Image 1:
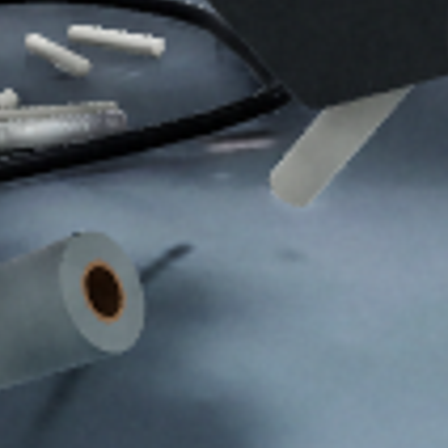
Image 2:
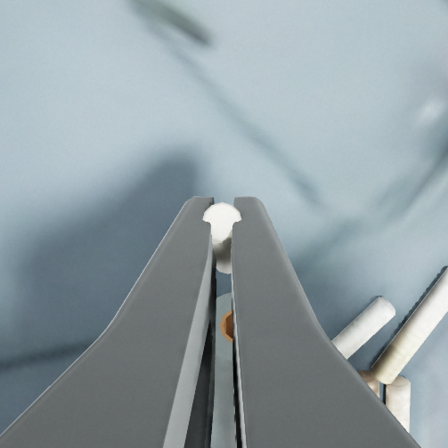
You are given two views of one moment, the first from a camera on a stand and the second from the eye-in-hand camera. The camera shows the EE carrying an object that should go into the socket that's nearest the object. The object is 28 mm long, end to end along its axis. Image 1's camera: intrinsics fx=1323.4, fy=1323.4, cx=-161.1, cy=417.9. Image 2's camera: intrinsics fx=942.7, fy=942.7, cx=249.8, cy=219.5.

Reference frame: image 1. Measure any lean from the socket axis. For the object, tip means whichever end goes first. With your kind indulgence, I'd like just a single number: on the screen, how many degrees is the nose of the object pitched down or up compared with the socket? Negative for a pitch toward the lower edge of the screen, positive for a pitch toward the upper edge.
-27°
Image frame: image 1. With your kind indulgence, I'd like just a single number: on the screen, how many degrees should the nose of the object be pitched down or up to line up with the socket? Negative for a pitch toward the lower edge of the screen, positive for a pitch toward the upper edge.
+27°
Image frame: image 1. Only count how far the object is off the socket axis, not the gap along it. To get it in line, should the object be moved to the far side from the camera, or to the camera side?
To the camera side, 1.5 mm.
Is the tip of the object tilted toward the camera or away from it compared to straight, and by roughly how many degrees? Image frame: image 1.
Away from the camera, 4°
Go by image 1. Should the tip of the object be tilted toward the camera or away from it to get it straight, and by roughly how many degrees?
Toward the camera, 4°
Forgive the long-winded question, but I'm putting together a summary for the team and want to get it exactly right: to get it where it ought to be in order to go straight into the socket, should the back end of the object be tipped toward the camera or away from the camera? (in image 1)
Away
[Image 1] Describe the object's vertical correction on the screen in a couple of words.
Move it down
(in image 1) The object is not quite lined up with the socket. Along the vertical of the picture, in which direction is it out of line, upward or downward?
Upward
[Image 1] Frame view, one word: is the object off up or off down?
up
